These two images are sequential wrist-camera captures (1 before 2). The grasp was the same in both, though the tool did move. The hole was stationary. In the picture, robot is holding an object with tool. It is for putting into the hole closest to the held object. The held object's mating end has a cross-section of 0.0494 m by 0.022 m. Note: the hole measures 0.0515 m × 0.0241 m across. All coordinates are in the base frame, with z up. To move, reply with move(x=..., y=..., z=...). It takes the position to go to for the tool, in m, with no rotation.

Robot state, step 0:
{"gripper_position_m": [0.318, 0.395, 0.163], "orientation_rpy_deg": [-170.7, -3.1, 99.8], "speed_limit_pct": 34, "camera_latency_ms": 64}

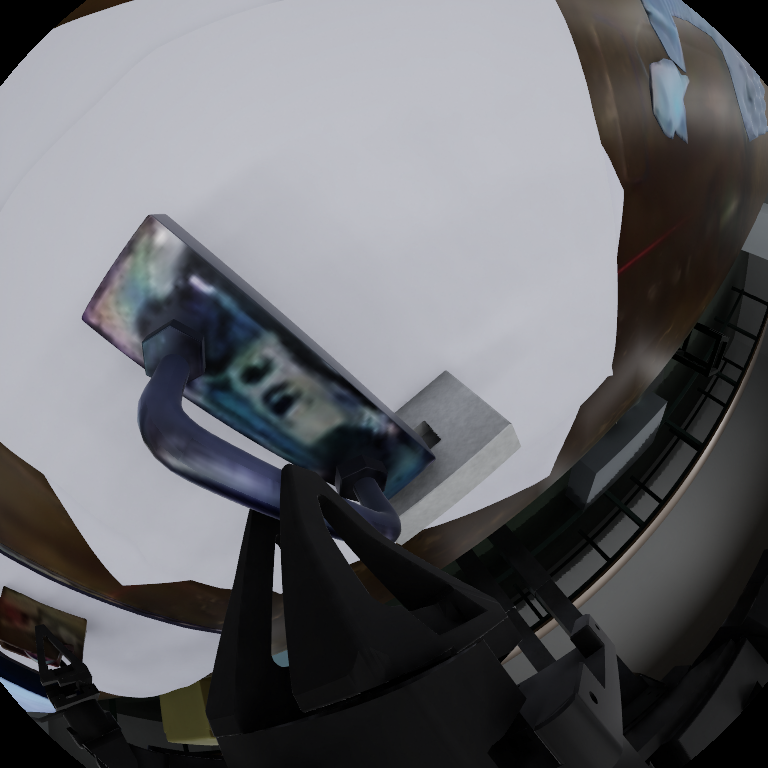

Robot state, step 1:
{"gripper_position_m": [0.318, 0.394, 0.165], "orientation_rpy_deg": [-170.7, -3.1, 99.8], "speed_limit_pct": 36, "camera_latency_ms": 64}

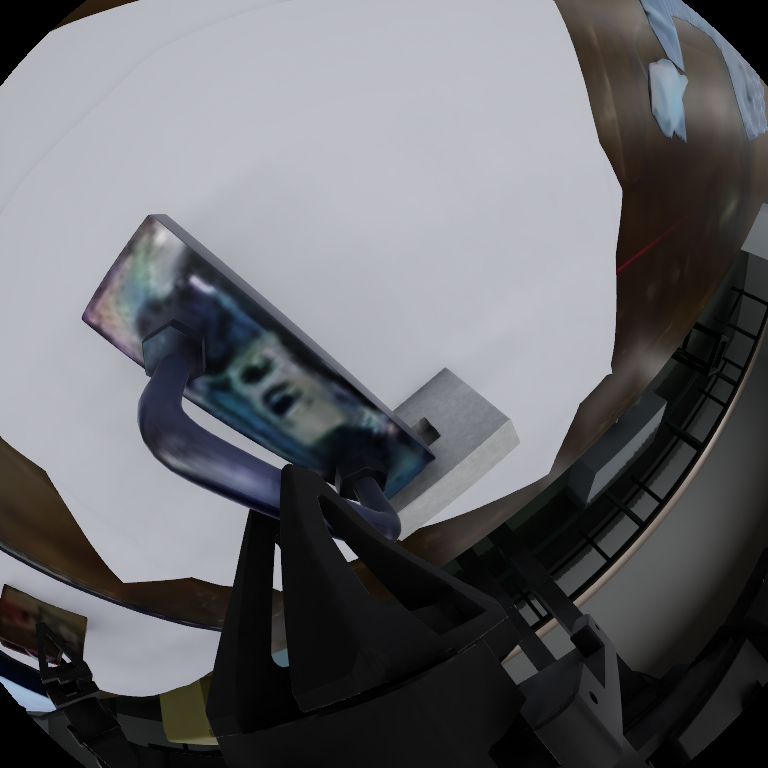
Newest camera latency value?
64 ms
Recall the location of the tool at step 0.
[0.318, 0.395, 0.163]
